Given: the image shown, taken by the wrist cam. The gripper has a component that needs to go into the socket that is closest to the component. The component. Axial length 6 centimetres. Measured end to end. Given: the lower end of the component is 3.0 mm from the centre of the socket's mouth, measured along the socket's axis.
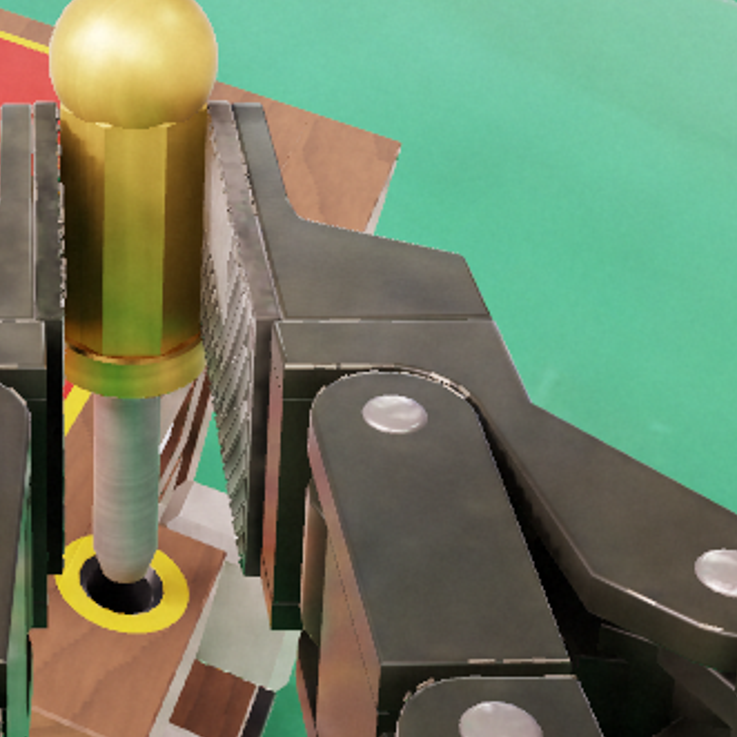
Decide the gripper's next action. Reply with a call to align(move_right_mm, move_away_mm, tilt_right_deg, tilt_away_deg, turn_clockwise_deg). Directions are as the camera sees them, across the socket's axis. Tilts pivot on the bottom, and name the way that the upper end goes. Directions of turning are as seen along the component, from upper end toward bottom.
align(0.0, 1.8, 11, -1, 0)
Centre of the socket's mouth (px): (121, 582)
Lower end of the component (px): (124, 570)
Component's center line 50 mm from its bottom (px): (132, 91)
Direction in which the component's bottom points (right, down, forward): [0.02, 0.91, 0.41]
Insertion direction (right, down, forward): [-0.17, 0.87, 0.46]
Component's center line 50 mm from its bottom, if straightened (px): (246, 116)
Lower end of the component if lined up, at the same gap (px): (127, 558)
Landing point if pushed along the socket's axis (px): (118, 594)
